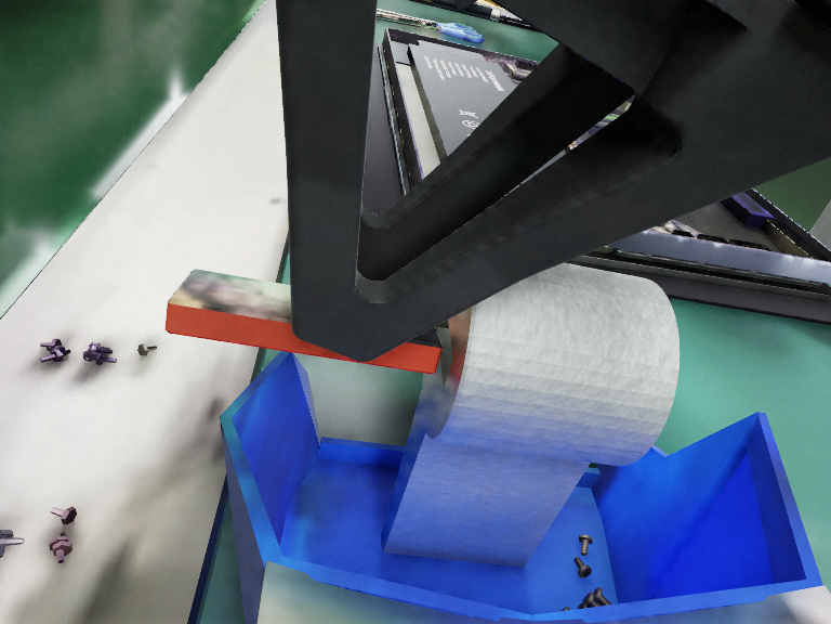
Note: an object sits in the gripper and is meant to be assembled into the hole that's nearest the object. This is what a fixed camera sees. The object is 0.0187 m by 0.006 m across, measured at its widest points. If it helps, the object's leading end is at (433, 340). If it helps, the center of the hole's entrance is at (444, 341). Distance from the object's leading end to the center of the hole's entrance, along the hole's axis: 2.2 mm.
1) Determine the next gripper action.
Twist the object 15 deg clockwise, as seen from its rear end. Then guide it straight in.
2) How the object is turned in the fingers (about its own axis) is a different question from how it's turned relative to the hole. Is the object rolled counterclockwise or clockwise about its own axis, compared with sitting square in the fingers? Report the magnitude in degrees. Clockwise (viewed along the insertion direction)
Counterclockwise, 17 deg
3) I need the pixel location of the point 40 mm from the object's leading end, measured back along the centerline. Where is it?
(219, 304)
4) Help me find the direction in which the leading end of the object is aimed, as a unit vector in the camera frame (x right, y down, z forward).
[0.97, 0.17, 0.18]
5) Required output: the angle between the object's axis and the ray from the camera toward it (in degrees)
78 deg
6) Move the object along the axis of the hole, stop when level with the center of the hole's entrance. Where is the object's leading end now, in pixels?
(443, 342)
